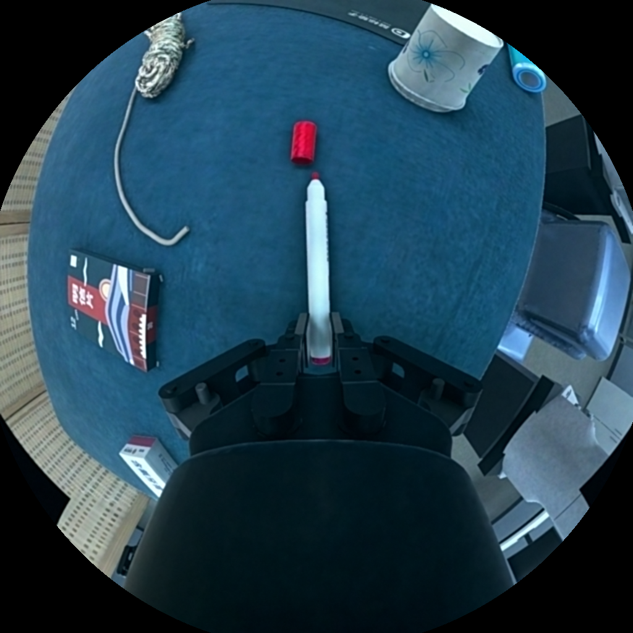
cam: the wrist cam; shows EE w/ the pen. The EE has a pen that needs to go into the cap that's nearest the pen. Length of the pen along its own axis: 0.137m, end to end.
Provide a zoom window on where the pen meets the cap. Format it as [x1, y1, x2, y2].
[270, 130, 370, 230]
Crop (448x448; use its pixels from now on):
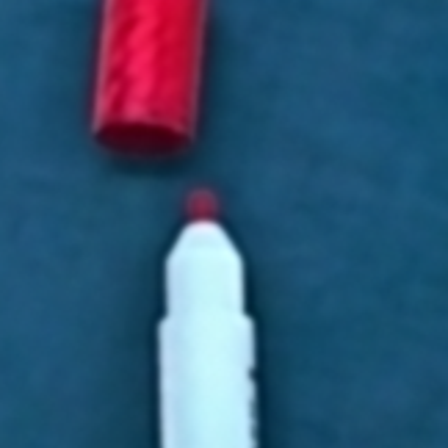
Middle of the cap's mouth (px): (143, 141)
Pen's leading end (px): (201, 193)
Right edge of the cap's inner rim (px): (186, 143)
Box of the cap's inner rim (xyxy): [100, 125, 186, 155]
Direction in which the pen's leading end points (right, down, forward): [-0.03, -0.99, -0.13]
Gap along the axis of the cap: 7 mm
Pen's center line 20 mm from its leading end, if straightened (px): (193, 307)
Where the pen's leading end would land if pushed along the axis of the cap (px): (204, 153)
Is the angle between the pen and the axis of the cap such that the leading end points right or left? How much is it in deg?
5° left
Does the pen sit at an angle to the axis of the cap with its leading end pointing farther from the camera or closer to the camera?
Farther
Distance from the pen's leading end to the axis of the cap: 11 mm
